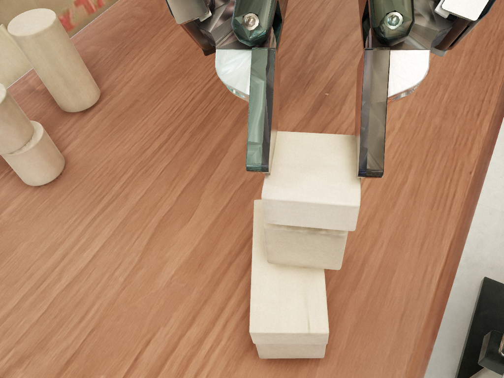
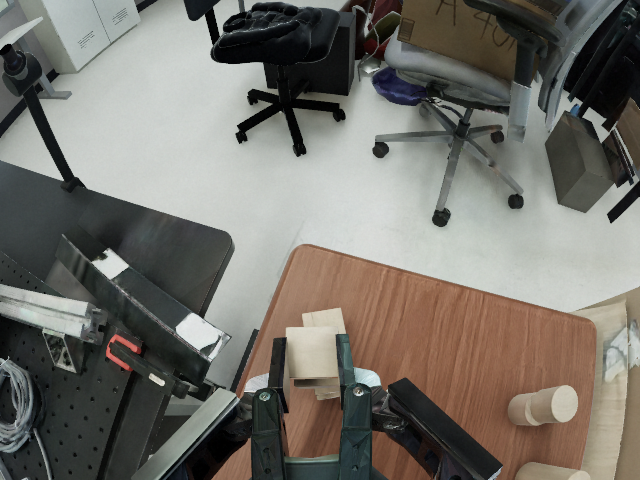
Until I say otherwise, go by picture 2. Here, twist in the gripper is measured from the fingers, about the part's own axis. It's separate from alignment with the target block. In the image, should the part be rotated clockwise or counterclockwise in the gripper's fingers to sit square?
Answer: counterclockwise
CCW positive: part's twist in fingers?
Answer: -2°
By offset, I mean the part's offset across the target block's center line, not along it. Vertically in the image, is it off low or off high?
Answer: High
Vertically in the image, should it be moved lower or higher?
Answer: Lower
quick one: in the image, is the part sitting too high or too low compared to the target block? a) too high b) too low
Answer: a
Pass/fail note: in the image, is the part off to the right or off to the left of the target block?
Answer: Off to the left
